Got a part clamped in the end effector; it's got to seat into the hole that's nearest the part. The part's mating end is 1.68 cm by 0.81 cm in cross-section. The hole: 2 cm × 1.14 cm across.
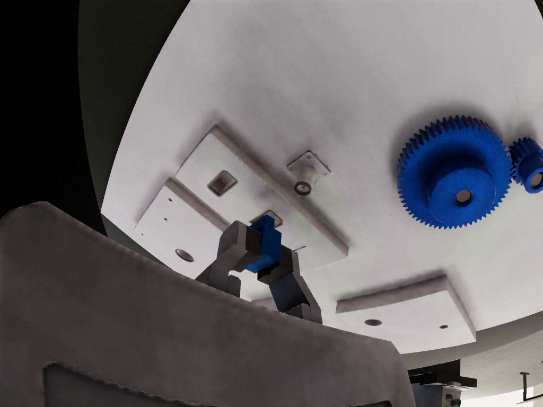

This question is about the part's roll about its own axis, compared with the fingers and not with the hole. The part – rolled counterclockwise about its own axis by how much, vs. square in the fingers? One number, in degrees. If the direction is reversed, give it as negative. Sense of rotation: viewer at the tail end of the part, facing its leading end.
0

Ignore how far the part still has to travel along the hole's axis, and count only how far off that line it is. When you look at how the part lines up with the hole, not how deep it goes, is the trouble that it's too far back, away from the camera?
No

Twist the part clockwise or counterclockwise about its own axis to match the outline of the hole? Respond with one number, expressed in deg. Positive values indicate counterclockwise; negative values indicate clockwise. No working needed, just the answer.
-1

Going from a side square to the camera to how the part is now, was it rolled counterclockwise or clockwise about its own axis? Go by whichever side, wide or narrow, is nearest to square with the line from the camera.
clockwise
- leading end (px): (262, 223)
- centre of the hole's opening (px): (266, 222)
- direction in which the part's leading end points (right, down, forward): [0.08, -0.74, 0.66]
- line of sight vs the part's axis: 53°
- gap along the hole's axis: 10.9 mm
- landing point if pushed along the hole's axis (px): (268, 210)
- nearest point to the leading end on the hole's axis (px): (261, 235)
